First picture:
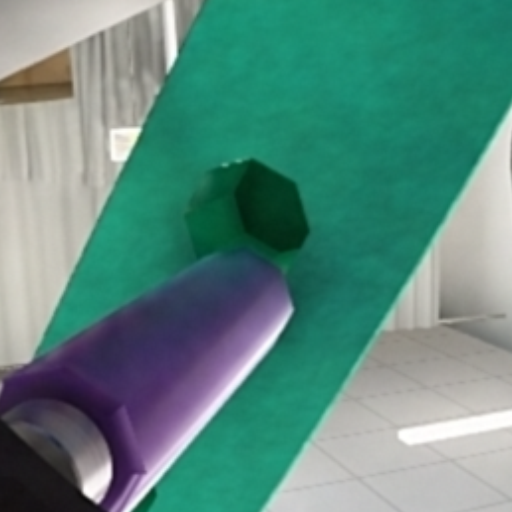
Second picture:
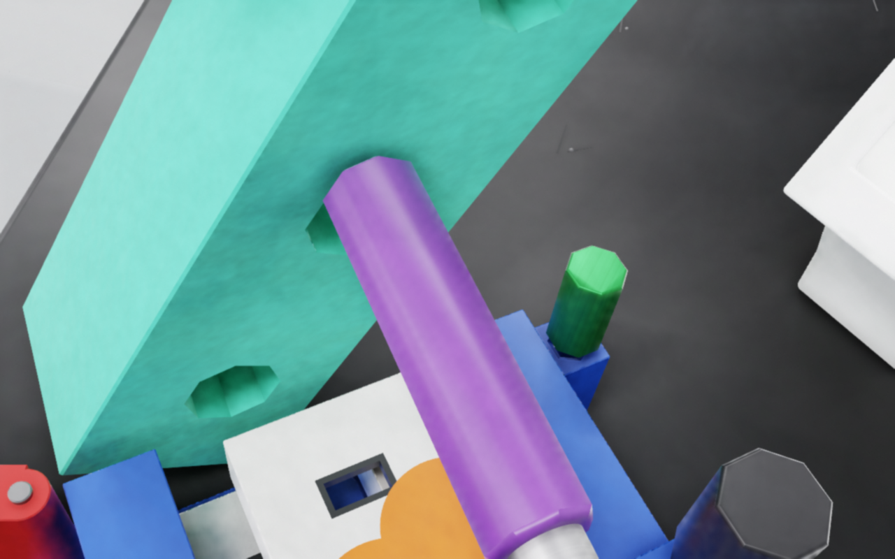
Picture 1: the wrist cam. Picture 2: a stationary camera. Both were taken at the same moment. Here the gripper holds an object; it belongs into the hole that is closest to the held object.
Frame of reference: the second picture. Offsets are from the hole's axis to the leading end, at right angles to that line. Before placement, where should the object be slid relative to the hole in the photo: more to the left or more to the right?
It should be slid more to the left.
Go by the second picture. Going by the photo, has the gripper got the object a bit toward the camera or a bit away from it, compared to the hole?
A bit toward the camera, 12.6 mm.
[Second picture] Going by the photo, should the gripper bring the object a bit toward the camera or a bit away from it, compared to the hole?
A bit away from the camera, 12.6 mm.
